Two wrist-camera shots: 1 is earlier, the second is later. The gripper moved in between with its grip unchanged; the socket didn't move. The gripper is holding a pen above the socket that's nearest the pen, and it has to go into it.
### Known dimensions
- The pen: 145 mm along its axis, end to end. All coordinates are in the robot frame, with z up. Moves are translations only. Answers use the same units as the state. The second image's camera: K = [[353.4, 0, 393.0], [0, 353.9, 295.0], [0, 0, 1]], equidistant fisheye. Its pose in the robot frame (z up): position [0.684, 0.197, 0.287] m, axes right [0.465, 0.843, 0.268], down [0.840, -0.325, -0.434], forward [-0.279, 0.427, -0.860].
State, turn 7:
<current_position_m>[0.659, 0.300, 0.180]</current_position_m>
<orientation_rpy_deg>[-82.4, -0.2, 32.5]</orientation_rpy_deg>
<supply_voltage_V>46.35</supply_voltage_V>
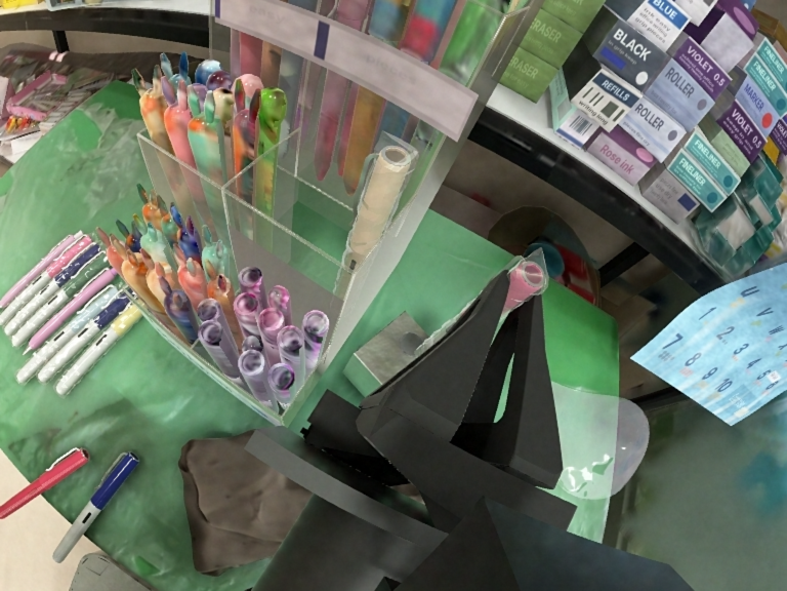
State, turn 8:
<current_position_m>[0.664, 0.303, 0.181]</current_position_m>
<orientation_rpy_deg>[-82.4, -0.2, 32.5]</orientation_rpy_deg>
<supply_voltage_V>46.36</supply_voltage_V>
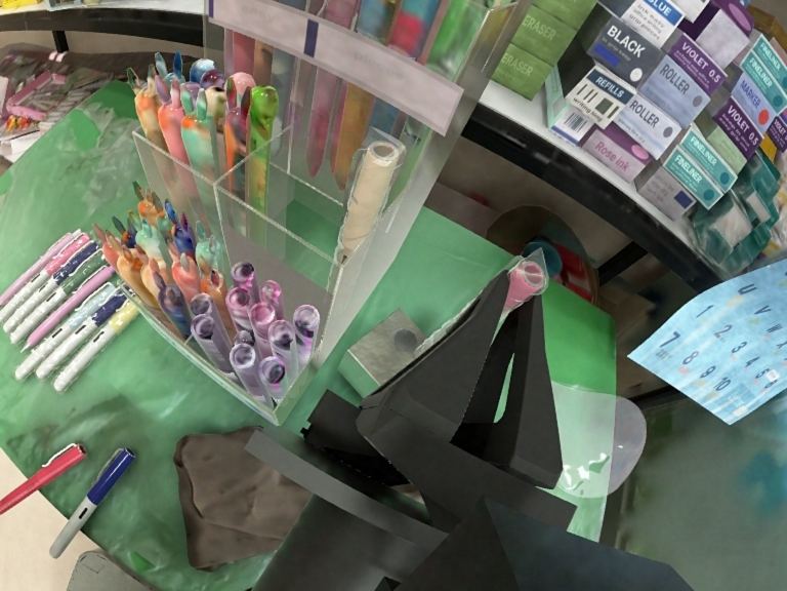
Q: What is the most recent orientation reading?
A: [-82.4, -0.2, 32.5]

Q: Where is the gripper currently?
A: [0.664, 0.303, 0.181]

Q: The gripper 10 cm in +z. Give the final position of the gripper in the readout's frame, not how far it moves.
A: [0.664, 0.303, 0.281]

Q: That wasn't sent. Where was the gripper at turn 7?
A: [0.659, 0.300, 0.180]
